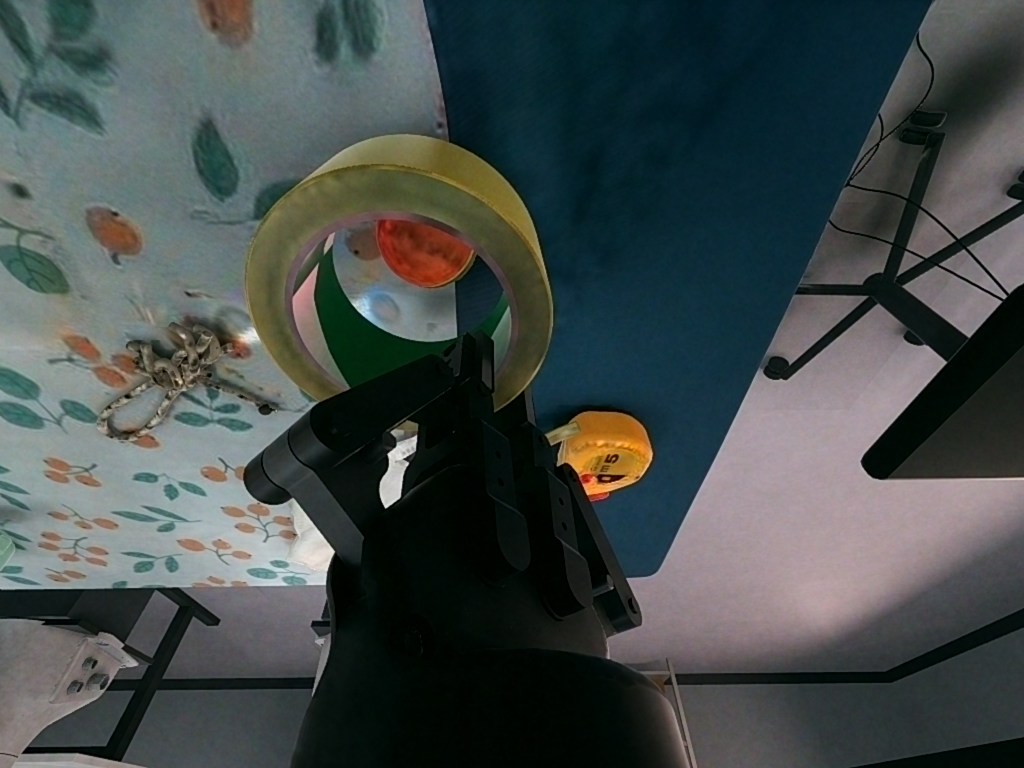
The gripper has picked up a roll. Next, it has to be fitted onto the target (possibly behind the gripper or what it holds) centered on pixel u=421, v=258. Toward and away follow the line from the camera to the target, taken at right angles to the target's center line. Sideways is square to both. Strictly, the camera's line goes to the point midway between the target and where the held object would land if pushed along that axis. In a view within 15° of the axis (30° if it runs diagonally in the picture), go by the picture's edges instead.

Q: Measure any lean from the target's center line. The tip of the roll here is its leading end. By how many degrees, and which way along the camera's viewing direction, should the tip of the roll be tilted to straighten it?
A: 4.5° toward the camera

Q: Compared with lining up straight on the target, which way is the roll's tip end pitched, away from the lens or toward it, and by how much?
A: Away from the lens, 4.5°

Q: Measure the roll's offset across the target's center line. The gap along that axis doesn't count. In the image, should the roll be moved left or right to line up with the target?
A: Left

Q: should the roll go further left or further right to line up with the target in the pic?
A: further left

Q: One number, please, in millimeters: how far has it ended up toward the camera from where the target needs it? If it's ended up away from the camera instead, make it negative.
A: -1.6 mm

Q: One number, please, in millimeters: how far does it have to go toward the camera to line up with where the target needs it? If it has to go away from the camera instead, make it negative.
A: +1.6 mm

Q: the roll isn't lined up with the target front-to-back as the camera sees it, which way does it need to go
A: forward, toward the camera
